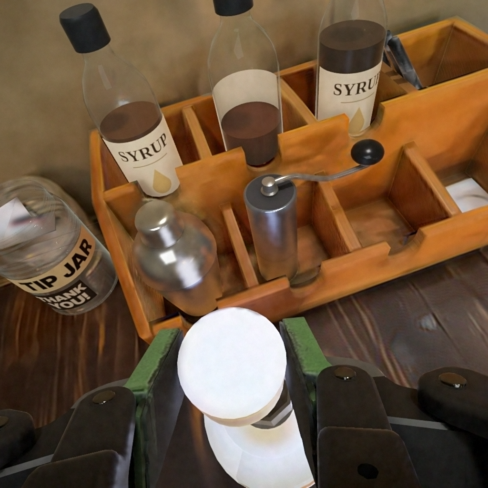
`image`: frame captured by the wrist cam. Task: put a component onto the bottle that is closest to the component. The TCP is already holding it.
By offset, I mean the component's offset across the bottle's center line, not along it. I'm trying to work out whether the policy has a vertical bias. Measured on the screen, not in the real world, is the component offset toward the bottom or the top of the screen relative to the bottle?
Bottom
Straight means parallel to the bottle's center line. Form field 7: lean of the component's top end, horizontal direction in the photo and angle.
Right, 5°
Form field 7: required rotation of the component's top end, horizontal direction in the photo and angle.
Left, 5°
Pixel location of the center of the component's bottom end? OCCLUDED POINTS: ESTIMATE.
(236, 373)
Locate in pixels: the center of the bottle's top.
(260, 386)
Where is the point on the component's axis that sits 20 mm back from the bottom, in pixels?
(231, 356)
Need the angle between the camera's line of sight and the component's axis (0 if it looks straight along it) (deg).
15°
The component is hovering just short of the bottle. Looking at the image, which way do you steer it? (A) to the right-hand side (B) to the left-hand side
A
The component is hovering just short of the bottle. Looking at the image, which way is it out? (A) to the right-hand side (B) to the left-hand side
B
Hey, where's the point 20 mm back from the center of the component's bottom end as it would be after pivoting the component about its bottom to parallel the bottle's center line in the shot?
(225, 357)
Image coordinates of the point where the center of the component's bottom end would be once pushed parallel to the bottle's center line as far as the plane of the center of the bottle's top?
(248, 390)
